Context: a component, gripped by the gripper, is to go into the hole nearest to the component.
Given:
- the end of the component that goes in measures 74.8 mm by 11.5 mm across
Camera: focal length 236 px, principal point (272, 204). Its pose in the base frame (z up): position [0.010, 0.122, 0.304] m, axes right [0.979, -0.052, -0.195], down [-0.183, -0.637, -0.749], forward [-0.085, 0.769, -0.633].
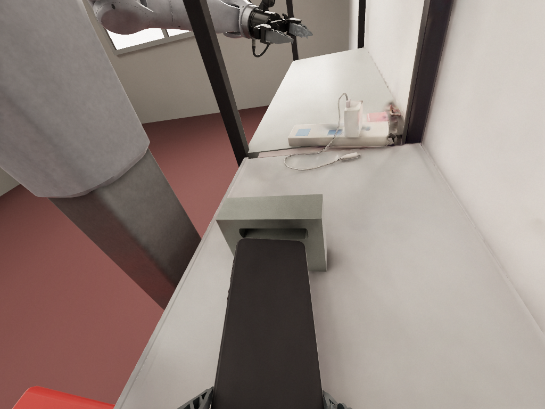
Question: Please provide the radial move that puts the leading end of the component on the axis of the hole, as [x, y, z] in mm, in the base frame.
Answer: [0.0, 0.0, 0.1]
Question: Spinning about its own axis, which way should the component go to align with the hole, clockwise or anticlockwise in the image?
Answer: It should go anticlockwise.
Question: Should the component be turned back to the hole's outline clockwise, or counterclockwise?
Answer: counterclockwise
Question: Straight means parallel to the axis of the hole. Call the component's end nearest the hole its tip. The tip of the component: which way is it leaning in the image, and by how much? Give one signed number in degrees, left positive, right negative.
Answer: 10°
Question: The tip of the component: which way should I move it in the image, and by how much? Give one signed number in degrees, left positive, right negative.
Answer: -10°
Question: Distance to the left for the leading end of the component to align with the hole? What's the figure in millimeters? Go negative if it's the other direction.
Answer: 0.1
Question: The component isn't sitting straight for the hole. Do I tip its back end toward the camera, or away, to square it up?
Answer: Away
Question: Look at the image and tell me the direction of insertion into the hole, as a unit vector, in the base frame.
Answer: [0.23, 0.97, 0.00]
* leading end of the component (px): (270, 241)
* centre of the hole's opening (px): (272, 233)
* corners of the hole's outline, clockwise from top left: (237, 228), (307, 228), (308, 238), (241, 238)
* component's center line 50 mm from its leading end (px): (270, 282)
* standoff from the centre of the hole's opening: 11.0 mm
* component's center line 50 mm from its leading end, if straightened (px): (261, 281)
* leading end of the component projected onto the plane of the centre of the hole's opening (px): (272, 233)
